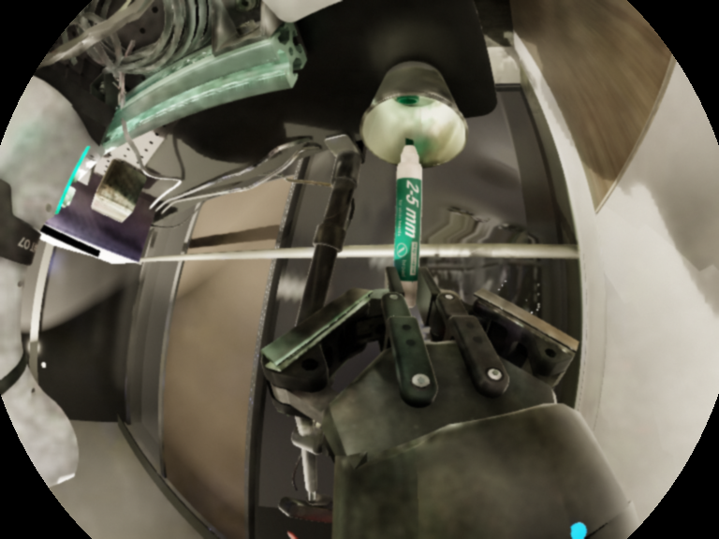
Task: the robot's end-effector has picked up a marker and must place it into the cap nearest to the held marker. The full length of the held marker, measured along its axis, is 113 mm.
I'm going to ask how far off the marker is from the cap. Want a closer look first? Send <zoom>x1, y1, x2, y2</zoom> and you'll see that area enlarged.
<zoom>310, 80, 450, 220</zoom>
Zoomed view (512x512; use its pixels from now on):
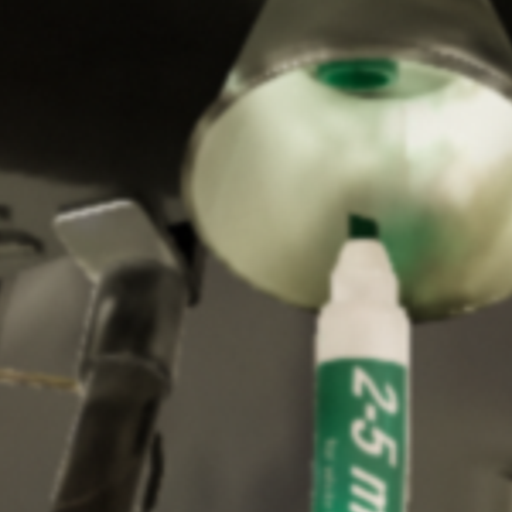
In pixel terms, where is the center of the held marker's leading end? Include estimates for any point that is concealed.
[360, 214]
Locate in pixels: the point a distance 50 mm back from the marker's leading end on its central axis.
[356, 473]
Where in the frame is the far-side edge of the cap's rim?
[358, 88]
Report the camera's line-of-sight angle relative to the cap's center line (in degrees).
72 deg
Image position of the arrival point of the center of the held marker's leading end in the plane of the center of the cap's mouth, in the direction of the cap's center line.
[358, 68]
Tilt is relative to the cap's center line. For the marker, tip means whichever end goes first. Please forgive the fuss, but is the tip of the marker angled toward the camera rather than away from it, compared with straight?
No
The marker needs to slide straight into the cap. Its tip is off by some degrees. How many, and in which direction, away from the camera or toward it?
13 degrees, away from the camera.
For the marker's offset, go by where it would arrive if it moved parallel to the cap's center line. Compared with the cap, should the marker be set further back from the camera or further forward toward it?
Further back
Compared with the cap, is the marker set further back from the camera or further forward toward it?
Further forward
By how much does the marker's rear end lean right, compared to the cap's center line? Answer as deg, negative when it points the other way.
0
